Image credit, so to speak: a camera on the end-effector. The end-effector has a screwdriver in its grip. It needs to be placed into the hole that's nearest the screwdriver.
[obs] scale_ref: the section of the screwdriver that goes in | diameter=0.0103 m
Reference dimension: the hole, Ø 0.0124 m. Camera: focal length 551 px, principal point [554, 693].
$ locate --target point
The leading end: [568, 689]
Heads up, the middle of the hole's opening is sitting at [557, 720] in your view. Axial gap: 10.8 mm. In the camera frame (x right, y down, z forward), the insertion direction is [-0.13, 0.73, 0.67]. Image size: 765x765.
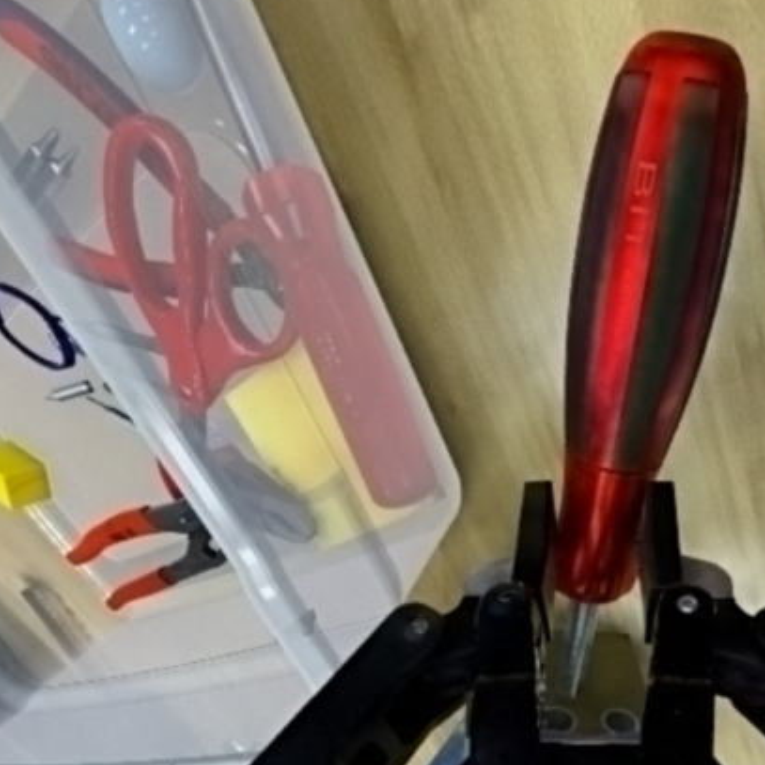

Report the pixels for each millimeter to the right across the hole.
2.6
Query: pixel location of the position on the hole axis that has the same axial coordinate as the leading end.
[561, 700]
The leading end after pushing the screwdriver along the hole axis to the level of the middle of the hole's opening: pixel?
[563, 709]
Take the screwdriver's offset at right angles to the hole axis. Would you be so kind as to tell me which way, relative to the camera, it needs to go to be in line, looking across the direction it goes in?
Toward the camera
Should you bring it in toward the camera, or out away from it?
In toward the camera
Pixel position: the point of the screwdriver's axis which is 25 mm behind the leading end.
[577, 640]
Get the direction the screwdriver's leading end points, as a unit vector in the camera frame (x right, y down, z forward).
[-0.11, 0.68, 0.72]
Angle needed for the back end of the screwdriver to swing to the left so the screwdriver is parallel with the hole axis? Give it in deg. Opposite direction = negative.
-1
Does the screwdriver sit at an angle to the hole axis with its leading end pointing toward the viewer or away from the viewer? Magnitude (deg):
4° away
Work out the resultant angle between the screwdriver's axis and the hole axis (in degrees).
4
